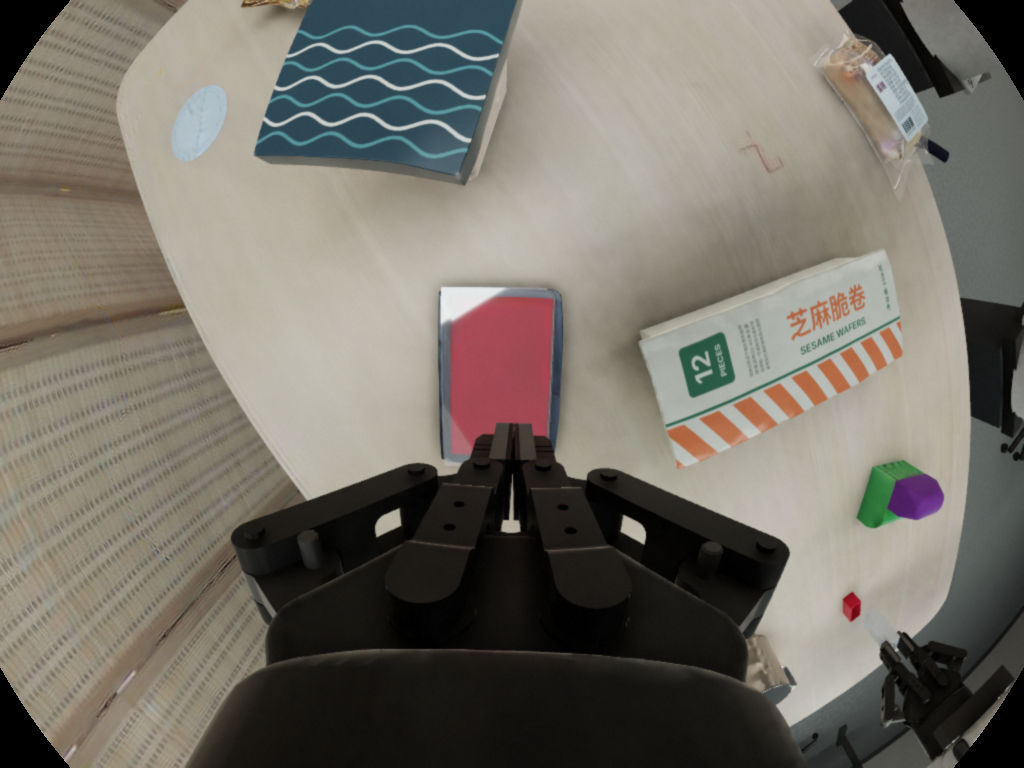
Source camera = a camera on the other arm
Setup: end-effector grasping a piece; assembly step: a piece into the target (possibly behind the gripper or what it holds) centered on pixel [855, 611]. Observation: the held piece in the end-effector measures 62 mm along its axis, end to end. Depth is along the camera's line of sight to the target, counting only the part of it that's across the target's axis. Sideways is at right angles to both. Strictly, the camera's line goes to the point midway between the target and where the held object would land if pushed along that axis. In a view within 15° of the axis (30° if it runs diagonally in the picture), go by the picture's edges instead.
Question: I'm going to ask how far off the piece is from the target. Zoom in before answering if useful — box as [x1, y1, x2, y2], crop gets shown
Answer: [800, 580, 900, 680]
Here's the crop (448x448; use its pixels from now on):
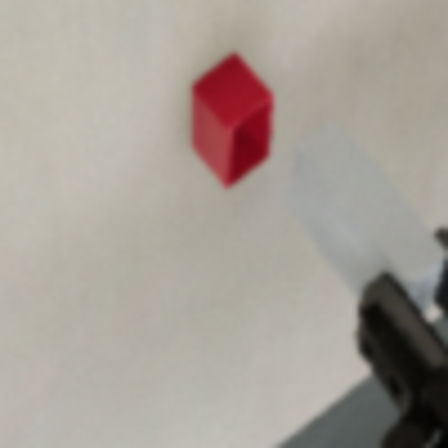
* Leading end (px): (309, 162)
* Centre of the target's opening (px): (249, 143)
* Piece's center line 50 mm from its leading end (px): (398, 271)
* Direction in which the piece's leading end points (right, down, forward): [0.03, -0.25, 0.97]
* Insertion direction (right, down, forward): [0.03, -0.24, 0.97]
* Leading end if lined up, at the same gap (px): (276, 175)
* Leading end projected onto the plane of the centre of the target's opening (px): (282, 131)
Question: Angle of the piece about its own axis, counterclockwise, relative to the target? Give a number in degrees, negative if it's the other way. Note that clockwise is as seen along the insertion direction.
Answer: -3
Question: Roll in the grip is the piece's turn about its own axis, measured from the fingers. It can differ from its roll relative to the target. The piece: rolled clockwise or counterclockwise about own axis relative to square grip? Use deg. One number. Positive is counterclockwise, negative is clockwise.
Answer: 2
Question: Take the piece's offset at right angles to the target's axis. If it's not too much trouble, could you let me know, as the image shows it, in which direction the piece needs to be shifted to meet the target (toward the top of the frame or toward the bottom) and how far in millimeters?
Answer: Toward the bottom of the frame, 9.3 mm
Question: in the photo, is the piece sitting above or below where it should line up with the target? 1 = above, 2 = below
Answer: 1
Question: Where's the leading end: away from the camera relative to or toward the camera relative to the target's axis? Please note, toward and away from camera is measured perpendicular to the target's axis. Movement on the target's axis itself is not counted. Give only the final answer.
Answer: Away
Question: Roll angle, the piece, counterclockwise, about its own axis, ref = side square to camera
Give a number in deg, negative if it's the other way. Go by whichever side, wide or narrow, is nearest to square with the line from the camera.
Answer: -24
